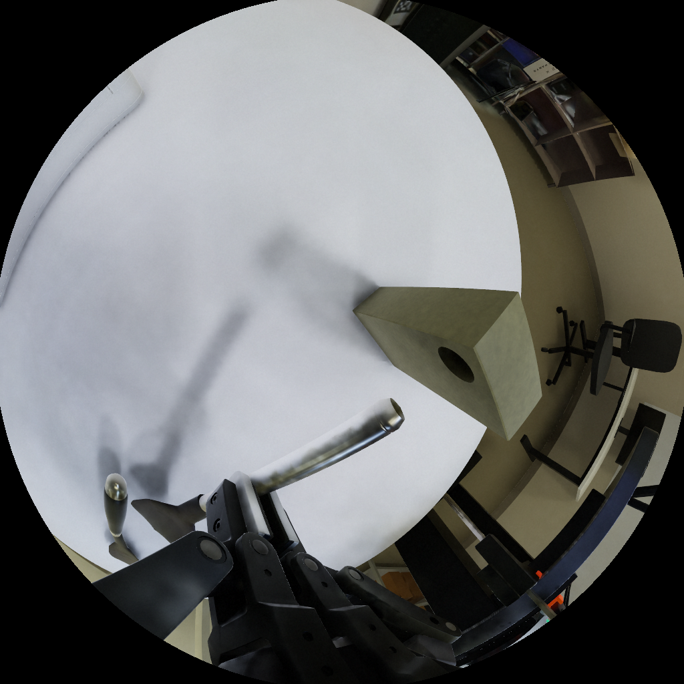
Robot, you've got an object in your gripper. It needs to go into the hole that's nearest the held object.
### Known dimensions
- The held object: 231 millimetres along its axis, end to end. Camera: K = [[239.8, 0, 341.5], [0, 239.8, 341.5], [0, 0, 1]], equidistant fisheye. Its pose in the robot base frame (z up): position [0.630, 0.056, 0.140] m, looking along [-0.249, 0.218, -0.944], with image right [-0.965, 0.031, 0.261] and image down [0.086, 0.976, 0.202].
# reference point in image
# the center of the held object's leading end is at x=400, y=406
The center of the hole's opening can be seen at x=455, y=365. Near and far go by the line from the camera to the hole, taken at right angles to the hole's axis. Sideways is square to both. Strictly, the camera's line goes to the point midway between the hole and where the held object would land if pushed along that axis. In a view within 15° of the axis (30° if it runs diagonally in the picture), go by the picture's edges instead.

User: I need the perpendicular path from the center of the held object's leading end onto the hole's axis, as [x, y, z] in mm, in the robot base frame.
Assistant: [-1.4, 1.9, 1.6]
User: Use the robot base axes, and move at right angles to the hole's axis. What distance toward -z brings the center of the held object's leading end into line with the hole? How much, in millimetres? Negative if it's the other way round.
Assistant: -1.6
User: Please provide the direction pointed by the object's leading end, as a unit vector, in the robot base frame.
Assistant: [-0.75, -0.61, 0.25]
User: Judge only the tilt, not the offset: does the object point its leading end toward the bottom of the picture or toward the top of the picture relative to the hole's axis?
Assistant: down
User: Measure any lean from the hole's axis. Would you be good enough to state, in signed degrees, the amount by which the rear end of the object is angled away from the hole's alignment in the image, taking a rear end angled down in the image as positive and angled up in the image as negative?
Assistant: -8.0°
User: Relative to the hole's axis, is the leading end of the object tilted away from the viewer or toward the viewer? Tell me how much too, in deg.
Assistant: toward, 12.3°
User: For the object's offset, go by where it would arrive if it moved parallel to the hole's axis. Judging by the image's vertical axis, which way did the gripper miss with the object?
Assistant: Up
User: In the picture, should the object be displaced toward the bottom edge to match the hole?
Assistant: Yes
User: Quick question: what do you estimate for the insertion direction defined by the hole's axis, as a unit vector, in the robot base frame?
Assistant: [-0.80, -0.60, 0.00]
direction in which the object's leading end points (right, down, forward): [0.77, -0.61, -0.18]
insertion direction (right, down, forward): [0.75, -0.65, 0.07]
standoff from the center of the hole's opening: 21.7 mm
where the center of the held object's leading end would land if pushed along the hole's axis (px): x=449, y=358
